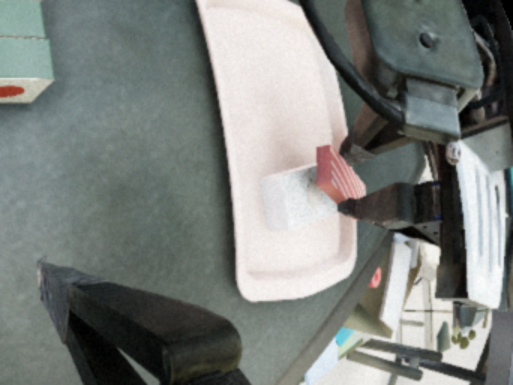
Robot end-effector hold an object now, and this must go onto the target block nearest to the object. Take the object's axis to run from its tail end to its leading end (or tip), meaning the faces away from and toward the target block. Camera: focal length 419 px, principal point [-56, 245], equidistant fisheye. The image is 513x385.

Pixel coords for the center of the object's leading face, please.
[336, 186]
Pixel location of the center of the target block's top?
[315, 194]
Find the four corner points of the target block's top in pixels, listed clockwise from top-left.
[281, 175], [335, 159], [344, 210], [290, 233]
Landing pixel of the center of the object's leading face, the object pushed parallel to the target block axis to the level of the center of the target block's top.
[320, 188]
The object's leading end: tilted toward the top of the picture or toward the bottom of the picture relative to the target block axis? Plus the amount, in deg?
1° down
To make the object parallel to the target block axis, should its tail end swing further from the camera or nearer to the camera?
Nearer
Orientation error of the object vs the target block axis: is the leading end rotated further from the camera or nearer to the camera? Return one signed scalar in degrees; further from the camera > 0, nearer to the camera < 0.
-14
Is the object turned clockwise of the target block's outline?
Yes.
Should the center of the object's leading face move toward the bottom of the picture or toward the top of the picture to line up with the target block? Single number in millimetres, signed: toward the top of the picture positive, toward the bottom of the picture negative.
-4
